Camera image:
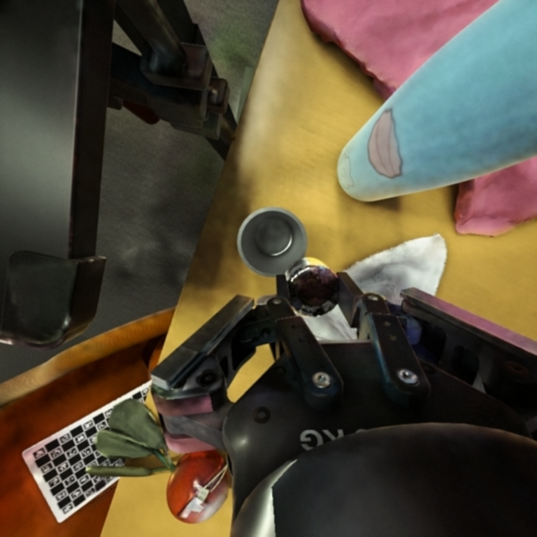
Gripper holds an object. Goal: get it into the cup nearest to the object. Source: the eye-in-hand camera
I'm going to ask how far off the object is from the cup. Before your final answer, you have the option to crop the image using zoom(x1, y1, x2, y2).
zoom(240, 180, 430, 370)
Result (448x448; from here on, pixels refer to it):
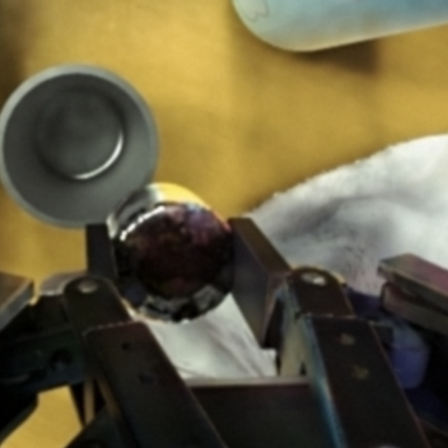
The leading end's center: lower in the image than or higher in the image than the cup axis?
Lower
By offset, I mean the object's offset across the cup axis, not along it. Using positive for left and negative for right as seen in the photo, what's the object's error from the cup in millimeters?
-28.5 mm
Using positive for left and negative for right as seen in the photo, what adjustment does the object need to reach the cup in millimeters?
+28.5 mm
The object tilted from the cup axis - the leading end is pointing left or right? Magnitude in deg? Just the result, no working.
0°
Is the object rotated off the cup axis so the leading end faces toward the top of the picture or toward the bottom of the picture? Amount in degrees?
0°
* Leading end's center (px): [159, 237]
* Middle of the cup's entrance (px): [76, 149]
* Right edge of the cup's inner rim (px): [150, 149]
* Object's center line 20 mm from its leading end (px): [168, 255]
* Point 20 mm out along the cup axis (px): [75, 155]
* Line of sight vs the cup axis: 5°
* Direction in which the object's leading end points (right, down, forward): [0.03, -0.21, 0.98]
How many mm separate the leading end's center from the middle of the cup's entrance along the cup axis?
Unclear when looking along the axis: probably 1 to 21 mm. A look from the side would settle it.
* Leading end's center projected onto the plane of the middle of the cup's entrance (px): [155, 230]
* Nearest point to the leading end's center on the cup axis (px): [75, 152]
